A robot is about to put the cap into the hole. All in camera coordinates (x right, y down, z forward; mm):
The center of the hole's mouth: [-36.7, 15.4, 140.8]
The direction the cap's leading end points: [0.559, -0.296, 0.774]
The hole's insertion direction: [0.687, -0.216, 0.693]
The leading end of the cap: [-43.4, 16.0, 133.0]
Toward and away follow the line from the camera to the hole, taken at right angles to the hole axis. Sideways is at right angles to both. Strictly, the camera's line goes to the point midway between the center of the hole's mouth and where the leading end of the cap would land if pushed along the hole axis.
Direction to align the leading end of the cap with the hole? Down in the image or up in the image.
Down
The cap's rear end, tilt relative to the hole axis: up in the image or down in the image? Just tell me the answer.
Down
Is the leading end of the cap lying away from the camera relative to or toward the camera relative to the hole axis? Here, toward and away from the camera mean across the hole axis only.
Toward
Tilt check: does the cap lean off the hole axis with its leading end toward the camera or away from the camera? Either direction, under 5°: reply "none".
Away
